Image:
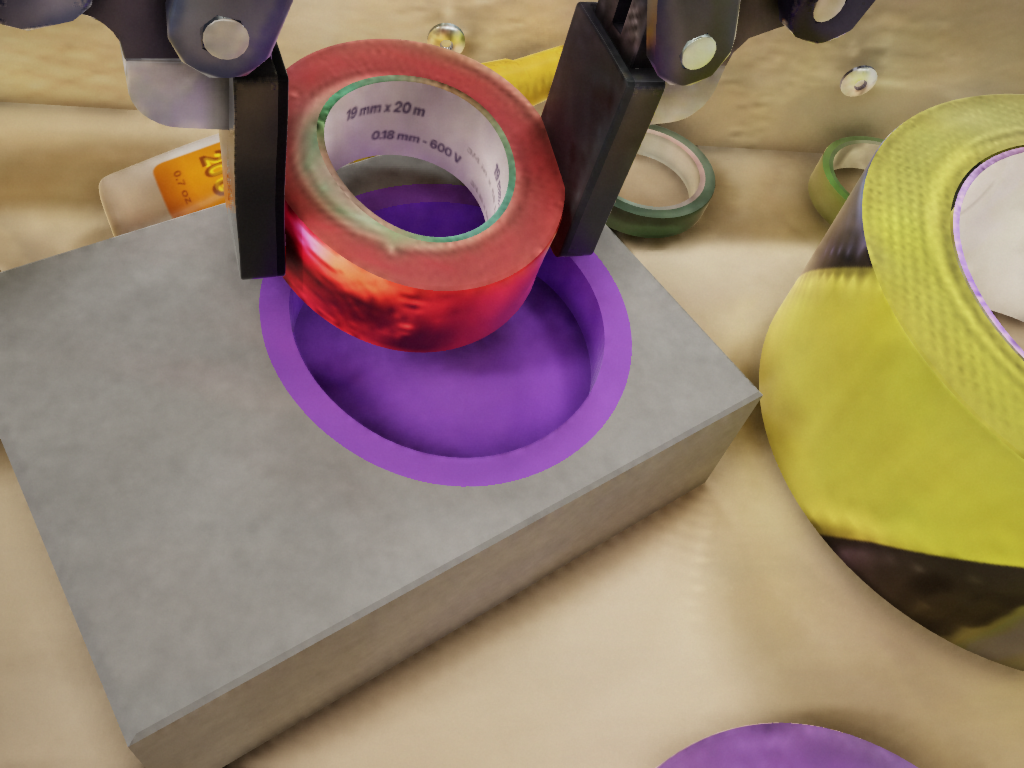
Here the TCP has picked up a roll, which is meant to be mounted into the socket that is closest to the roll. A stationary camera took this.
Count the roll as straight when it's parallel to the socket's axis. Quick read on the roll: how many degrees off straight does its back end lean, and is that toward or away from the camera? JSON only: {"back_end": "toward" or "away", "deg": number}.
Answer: {"back_end": "toward", "deg": 6.8}
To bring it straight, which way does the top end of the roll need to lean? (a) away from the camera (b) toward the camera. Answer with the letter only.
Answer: a
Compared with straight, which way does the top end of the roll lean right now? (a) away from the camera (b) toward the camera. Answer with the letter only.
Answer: b
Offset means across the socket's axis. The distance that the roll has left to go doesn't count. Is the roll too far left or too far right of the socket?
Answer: left
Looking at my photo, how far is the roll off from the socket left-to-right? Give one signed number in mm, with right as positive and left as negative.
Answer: -10 mm
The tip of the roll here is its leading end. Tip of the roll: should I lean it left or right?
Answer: Right.
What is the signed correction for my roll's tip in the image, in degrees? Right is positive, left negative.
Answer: 6.9°
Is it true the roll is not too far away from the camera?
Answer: No
